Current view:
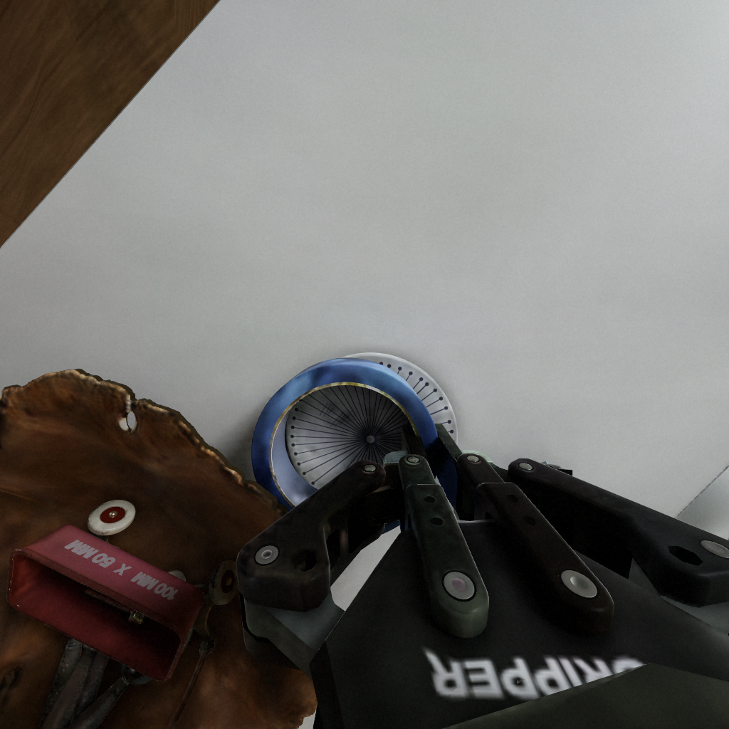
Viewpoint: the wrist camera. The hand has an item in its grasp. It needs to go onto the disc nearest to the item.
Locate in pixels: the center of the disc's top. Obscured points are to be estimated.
[370, 439]
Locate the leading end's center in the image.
[347, 438]
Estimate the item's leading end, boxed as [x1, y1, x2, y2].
[266, 357, 428, 511]
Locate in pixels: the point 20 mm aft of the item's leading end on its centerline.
[345, 453]
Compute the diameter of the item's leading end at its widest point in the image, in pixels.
162 px
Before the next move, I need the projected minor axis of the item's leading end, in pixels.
153 px
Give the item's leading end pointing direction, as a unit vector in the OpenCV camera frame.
[-0.01, -0.15, 0.99]
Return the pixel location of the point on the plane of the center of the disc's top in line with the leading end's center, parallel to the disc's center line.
[348, 434]
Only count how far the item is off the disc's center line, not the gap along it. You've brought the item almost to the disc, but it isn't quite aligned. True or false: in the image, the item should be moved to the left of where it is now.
False
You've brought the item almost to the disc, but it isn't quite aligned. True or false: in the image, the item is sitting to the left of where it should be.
True
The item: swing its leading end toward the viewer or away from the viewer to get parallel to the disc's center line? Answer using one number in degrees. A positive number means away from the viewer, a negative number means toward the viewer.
-1
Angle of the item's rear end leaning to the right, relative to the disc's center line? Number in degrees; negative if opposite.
4
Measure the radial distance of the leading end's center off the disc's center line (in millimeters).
13.0 mm
